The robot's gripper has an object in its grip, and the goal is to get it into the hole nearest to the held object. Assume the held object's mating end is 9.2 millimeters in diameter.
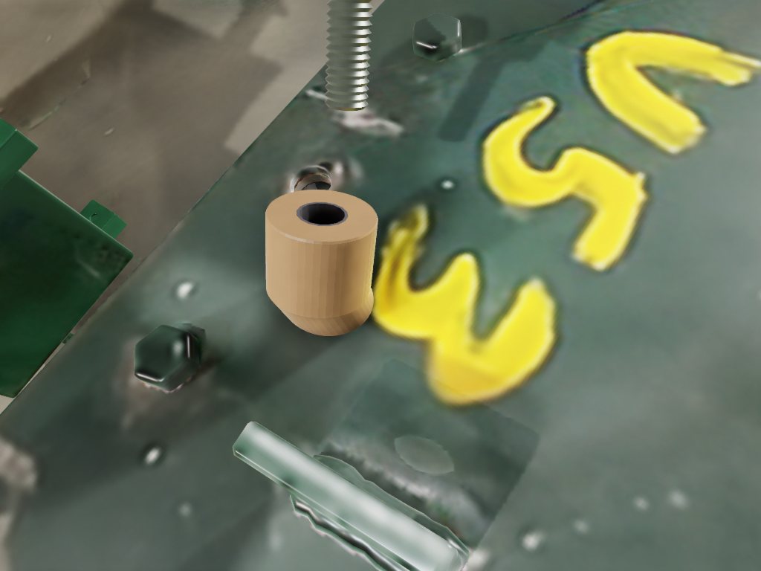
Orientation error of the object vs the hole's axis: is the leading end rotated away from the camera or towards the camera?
Towards

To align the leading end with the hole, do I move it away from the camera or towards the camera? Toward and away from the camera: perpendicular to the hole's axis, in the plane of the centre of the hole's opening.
Away

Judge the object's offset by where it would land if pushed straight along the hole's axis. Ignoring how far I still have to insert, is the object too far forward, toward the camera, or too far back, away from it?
It's too far forward.

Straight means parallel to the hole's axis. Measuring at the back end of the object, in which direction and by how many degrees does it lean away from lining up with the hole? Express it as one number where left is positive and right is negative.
+2°
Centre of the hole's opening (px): (322, 213)
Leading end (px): (346, 106)
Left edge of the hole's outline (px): (299, 212)
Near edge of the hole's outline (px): (321, 224)
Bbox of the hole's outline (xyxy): [299, 203, 345, 224]
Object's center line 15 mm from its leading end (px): (348, 31)
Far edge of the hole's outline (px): (323, 203)
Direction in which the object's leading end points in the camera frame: [-0.06, 0.87, 0.48]
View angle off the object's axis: 78°
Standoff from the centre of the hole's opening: 27.2 mm
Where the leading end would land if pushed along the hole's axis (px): (338, 218)
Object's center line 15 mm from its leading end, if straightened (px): (351, 32)
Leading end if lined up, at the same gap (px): (327, 102)
